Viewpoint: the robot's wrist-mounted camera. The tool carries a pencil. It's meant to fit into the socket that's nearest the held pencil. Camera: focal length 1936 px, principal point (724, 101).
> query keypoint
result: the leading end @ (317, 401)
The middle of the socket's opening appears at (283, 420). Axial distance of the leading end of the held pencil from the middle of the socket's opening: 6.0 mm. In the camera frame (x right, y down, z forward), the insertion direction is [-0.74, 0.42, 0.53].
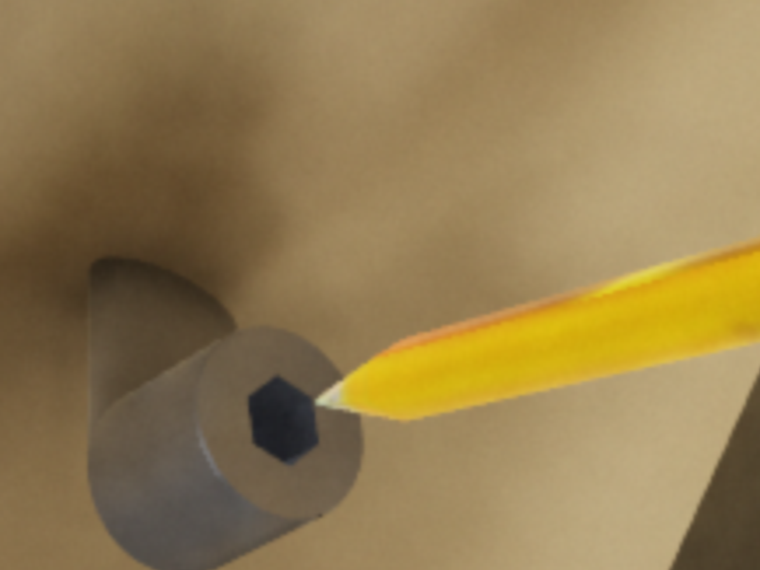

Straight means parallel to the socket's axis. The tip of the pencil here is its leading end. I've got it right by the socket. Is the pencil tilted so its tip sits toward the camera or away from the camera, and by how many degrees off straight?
Tip away from the camera, 18°
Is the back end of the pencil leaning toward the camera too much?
Yes
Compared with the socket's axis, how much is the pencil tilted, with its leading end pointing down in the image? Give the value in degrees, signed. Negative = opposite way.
-7
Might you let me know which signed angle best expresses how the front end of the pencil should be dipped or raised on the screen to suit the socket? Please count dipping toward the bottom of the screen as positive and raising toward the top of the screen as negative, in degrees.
+7°
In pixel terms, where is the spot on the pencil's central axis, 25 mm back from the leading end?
(433, 372)
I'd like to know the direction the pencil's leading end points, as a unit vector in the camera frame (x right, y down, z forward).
[-0.60, 0.23, 0.76]
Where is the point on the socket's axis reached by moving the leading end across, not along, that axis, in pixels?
(318, 401)
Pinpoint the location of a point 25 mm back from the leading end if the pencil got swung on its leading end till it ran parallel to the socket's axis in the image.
(475, 315)
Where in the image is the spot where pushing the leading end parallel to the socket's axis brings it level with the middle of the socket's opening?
(282, 420)
